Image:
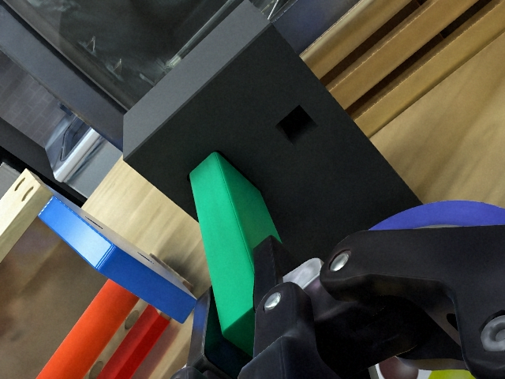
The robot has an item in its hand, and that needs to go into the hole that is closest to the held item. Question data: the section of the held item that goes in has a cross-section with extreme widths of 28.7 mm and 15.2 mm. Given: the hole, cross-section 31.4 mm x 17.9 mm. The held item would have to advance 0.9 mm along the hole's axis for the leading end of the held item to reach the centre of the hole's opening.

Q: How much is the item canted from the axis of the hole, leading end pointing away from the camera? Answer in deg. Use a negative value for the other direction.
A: 0
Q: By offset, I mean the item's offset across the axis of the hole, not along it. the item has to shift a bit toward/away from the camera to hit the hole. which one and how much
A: away, 1.9 mm
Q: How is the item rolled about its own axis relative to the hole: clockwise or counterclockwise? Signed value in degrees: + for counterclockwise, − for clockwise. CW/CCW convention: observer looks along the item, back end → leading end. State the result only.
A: 0
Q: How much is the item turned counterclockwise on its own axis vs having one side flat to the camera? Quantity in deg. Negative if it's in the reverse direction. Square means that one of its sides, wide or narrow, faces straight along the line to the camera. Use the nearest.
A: 27
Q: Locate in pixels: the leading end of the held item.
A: (225, 184)
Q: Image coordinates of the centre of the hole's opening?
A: (227, 186)
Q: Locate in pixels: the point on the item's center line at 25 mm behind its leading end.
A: (235, 216)
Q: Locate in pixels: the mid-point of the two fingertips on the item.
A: (256, 287)
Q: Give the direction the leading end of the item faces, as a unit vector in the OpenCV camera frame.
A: [-0.19, -0.47, 0.86]
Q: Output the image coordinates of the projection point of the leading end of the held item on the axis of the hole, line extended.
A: (227, 188)
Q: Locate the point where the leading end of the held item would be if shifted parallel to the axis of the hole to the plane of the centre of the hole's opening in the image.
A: (225, 183)
